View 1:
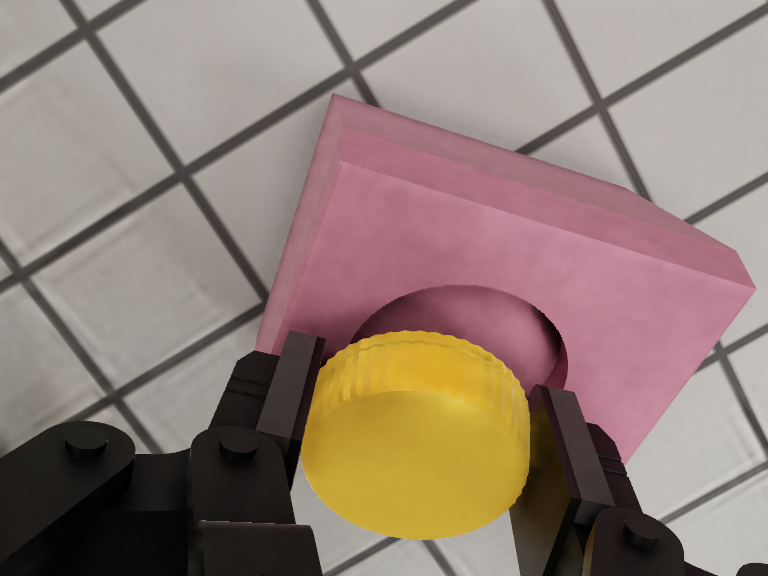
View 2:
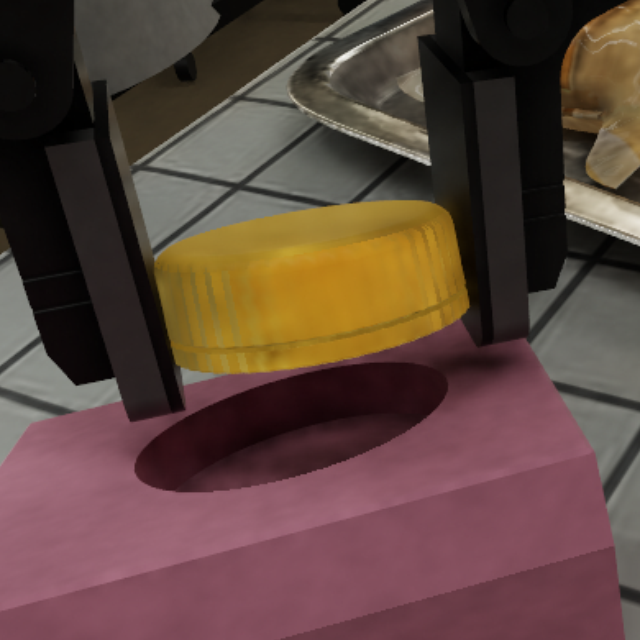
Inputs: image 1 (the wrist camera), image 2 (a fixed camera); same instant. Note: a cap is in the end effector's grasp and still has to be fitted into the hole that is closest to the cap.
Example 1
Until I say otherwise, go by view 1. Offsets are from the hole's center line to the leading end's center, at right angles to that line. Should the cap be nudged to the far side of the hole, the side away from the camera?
Yes
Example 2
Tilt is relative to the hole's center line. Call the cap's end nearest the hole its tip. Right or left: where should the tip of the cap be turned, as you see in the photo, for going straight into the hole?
left
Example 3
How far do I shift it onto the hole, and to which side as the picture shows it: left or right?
7 mm to the right
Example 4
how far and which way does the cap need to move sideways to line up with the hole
7 mm right
